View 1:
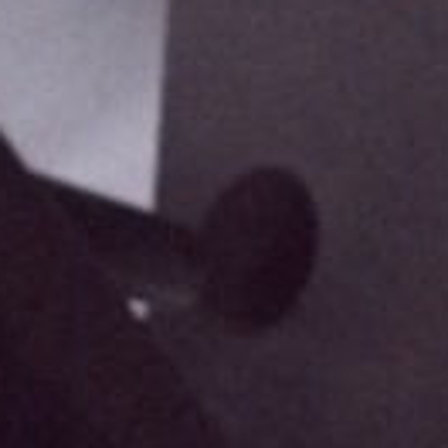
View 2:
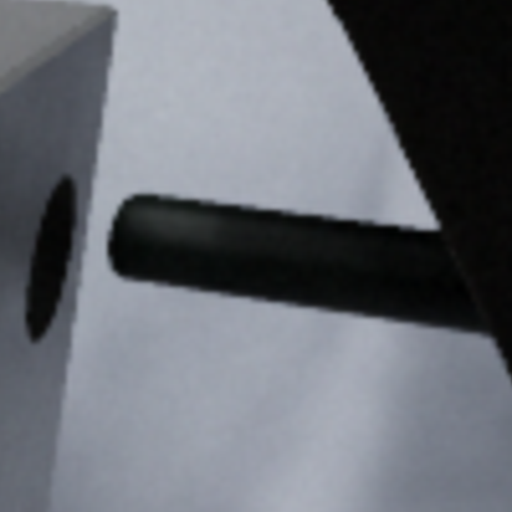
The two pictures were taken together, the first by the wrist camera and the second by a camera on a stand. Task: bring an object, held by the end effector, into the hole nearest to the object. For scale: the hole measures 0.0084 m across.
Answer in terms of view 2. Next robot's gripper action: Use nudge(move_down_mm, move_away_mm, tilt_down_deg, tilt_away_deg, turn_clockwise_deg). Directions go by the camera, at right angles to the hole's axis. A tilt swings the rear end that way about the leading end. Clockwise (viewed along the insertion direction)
nudge(1.7, -1.7, 0, 1, 0)
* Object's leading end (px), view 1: x=185, y=270
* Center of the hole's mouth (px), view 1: x=254, y=252
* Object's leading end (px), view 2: x=114, y=233
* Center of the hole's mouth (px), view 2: x=51, y=259
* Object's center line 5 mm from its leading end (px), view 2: x=216, y=248
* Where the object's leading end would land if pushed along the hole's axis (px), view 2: x=65, y=226
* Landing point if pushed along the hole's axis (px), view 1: x=221, y=282
